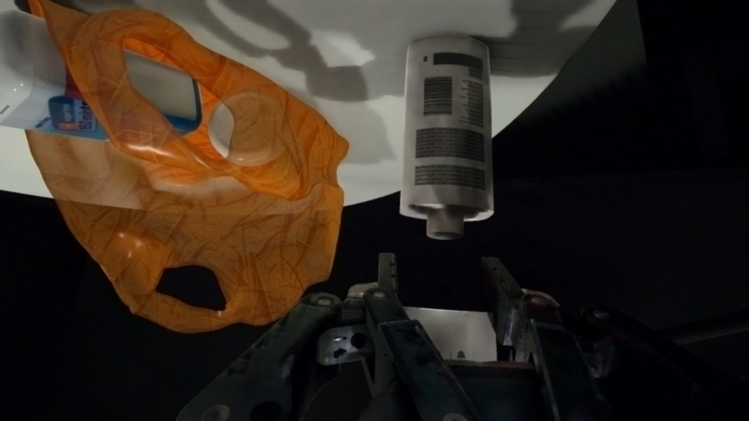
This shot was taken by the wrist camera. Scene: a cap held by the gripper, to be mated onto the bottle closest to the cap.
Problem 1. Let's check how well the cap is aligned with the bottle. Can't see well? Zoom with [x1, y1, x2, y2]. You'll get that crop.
[340, 190, 550, 400]
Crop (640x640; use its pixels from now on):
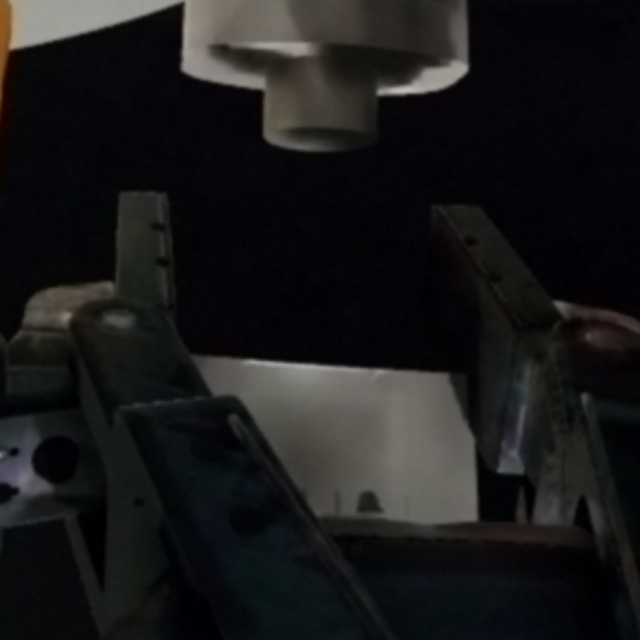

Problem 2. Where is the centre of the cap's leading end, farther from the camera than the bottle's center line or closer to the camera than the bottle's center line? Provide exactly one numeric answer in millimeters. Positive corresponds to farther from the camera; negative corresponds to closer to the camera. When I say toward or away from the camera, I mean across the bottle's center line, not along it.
-9.4

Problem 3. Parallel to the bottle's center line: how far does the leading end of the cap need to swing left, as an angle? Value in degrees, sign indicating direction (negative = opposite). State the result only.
0

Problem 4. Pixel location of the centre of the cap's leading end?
[303, 362]

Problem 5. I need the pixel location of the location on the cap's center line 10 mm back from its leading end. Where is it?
[302, 435]

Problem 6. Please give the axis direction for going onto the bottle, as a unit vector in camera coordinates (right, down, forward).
[0.06, -0.96, 0.27]

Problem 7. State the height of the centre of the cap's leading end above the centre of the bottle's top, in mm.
34.9

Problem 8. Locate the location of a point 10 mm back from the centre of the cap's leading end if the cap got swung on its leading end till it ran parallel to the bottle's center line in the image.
[302, 435]

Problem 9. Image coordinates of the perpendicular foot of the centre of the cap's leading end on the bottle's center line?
[317, 364]
